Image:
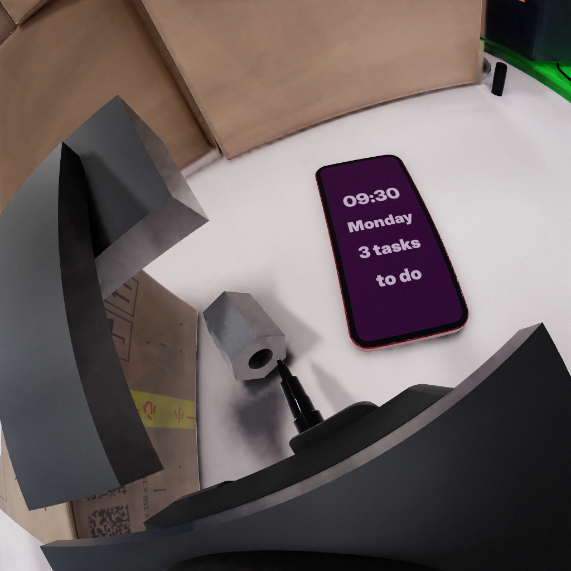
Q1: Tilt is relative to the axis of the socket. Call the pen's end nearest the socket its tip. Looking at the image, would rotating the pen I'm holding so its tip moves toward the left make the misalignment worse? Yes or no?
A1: No
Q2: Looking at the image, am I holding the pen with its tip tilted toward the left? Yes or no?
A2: No
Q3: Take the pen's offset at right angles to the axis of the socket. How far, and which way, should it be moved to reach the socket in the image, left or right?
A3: 8 mm left
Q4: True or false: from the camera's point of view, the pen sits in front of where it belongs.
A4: False
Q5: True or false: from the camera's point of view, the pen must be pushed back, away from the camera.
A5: False
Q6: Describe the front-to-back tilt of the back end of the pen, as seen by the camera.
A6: Leaning away from the camera
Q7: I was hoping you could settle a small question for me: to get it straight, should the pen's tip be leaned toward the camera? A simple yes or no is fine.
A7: No
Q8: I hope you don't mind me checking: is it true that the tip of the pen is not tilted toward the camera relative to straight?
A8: No
